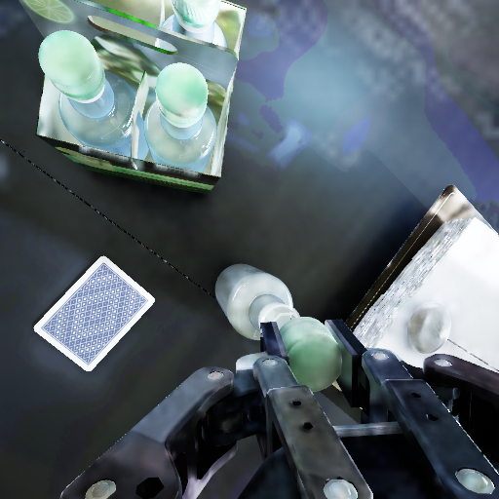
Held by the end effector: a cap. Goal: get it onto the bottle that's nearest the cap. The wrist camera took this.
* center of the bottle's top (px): (287,330)
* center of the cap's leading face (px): (302,342)
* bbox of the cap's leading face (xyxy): [274, 316, 329, 368]
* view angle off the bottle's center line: 22.2°
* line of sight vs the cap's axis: 27.5°
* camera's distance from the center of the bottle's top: 20.3 cm
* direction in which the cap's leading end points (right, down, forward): [-0.07, -0.18, 0.98]
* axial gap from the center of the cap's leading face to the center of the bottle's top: 32.8 mm
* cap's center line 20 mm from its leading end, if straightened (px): (319,357)
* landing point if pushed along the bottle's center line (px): (282,325)
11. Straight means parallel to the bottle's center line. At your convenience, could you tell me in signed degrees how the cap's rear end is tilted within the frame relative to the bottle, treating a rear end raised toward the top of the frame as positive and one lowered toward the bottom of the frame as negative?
-8.1°
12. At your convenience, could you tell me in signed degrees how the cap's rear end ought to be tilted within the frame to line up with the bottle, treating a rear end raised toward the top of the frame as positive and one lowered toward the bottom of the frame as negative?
+8.1°
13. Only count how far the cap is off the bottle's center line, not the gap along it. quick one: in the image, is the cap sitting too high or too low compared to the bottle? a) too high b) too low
a
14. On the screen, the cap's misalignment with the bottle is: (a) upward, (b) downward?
(a) upward
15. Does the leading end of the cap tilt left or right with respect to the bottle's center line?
right
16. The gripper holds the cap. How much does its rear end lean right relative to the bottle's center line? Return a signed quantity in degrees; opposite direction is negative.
-6.7
